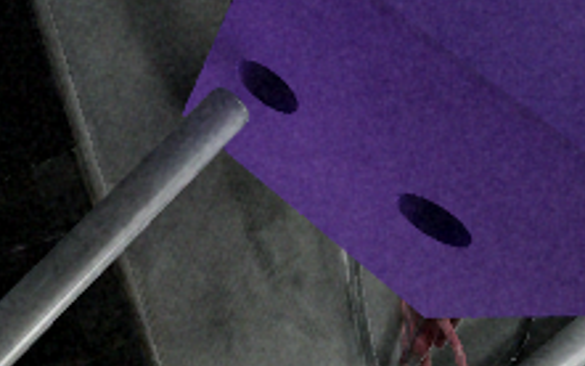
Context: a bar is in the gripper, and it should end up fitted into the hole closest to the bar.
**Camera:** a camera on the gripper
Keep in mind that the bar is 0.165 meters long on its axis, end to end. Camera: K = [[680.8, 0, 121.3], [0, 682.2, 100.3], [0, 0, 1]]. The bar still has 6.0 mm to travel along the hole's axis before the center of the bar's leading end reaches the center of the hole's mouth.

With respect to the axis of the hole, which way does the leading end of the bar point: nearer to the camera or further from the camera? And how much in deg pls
further, 1 degree
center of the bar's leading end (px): [234, 101]
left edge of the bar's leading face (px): [217, 85]
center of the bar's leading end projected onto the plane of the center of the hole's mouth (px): [252, 79]
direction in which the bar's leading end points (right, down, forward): [0.70, -0.66, 0.26]
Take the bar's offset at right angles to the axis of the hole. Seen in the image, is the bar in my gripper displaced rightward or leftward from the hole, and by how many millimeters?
Leftward, 2.9 mm
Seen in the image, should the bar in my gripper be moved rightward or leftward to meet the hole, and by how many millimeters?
Rightward, 2.9 mm
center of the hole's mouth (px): [266, 87]
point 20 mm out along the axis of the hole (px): [202, 162]
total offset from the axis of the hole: 3.3 mm
